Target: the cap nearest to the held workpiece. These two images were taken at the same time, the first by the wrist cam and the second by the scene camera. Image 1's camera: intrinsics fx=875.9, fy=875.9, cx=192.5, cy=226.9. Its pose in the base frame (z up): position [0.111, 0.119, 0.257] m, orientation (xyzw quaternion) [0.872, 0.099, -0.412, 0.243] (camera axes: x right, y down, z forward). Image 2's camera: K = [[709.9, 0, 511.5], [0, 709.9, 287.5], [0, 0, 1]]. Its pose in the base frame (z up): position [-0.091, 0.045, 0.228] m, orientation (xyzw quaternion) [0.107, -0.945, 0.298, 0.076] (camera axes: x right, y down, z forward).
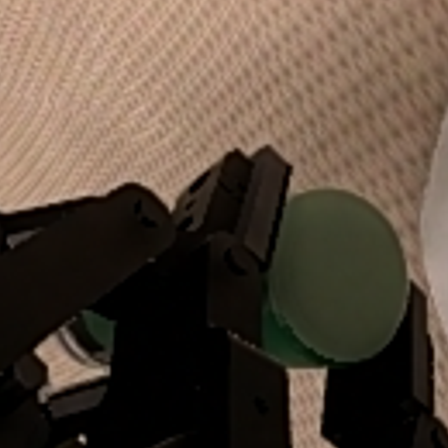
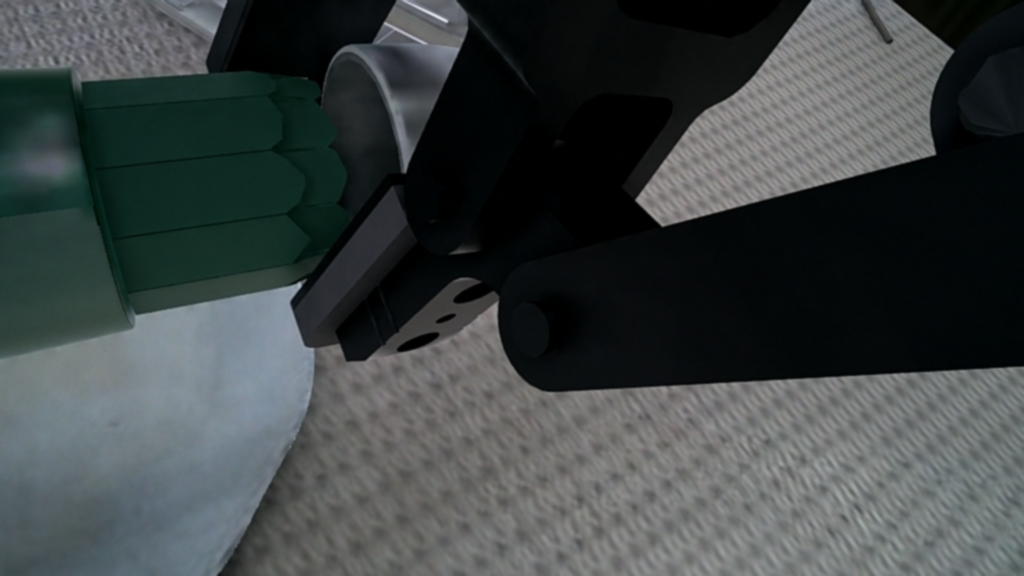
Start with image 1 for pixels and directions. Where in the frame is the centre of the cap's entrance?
(119, 305)
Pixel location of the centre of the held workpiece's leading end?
(127, 303)
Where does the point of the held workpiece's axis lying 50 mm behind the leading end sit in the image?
(213, 292)
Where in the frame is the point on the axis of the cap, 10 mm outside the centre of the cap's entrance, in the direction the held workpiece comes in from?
(131, 302)
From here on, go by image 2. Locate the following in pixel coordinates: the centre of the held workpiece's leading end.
(326, 174)
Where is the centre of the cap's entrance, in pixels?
(360, 169)
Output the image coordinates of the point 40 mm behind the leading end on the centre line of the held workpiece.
(35, 211)
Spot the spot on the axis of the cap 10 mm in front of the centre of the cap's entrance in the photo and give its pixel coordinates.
(299, 176)
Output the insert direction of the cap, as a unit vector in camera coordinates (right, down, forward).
[0.84, -0.21, 0.50]
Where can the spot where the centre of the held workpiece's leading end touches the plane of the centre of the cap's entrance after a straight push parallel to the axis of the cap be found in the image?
(359, 169)
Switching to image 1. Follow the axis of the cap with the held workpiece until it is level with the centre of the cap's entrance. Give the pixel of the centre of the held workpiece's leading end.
(120, 305)
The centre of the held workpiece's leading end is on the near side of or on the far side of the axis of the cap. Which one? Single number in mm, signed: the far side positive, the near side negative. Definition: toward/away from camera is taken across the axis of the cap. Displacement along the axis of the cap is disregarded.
0.2
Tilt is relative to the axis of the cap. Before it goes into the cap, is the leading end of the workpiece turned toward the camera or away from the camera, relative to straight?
toward
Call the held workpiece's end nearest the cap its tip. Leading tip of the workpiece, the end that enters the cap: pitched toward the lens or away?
Toward the lens
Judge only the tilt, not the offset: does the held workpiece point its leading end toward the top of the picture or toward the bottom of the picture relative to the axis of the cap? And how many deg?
up, 3 degrees
